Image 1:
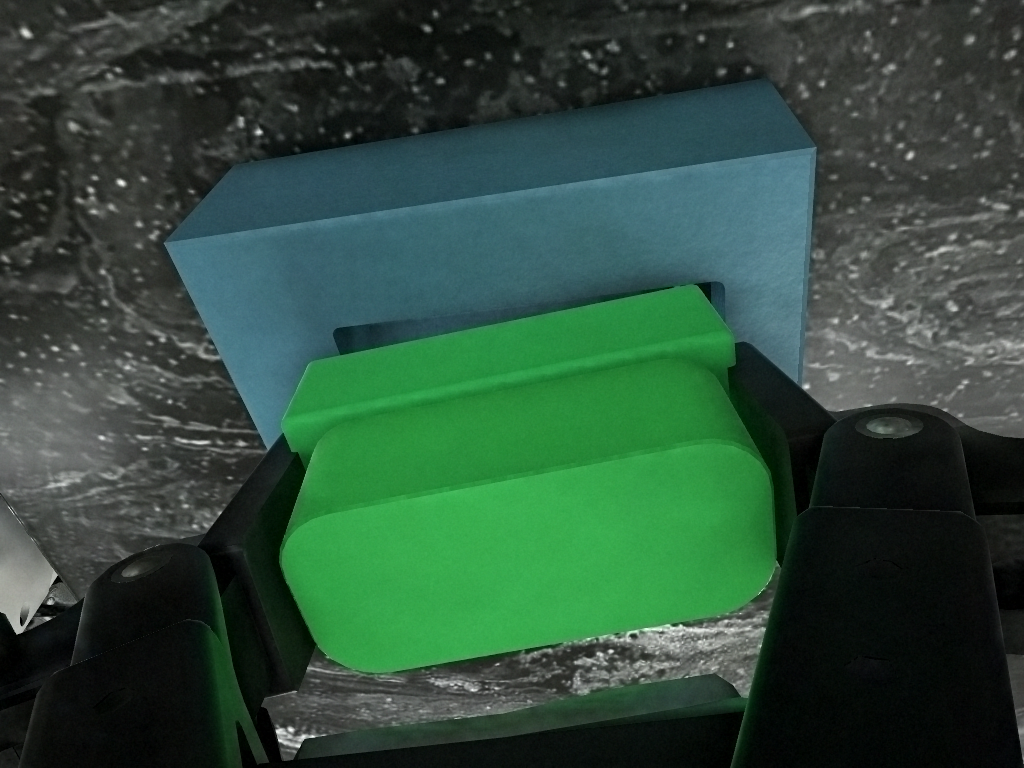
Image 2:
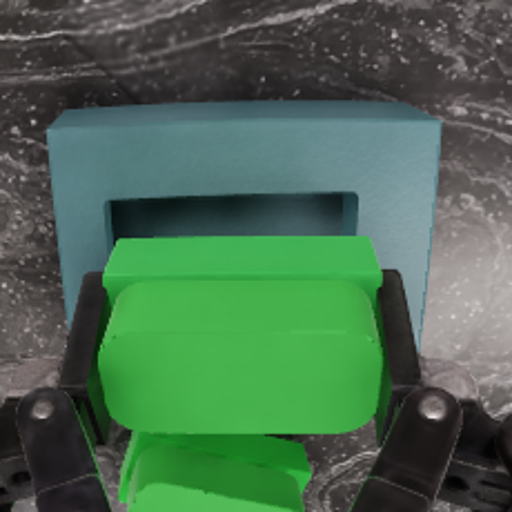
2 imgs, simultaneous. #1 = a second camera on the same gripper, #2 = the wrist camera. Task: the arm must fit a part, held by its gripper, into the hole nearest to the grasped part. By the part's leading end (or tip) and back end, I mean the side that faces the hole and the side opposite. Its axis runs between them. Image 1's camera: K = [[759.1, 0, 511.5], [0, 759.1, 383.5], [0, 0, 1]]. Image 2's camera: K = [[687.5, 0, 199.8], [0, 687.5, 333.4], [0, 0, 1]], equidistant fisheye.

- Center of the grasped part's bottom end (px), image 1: (518,406)
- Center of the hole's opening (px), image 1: (536,387)
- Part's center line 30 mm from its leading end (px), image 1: (528,522)
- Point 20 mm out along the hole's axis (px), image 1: (531,464)
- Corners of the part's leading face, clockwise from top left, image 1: (304,361), (699,281), (714,447), (362,513)
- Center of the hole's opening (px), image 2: (233,257)
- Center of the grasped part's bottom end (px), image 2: (244,290)
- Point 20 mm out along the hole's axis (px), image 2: (240,287)
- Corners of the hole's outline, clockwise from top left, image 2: (102,200), (359,191), (351,312), (113,322)
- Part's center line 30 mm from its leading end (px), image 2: (241,361)
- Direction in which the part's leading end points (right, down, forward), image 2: [0.08, -0.57, 0.82]
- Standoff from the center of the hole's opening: 10.9 mm
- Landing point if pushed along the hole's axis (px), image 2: (240,274)
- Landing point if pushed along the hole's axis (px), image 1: (521,367)

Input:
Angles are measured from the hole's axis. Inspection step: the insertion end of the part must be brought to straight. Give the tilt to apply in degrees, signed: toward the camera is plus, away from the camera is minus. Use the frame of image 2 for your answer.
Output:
-6°

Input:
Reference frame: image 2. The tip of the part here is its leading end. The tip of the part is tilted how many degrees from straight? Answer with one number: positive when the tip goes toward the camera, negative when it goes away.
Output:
+6°

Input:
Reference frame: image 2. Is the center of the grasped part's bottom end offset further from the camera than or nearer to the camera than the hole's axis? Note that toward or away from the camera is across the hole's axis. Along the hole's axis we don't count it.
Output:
Further

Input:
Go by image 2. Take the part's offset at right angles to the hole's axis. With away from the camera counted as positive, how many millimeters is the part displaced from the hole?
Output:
5.1 mm

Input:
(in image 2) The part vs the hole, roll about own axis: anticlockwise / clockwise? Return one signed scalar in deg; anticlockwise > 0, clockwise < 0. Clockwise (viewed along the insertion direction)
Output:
1
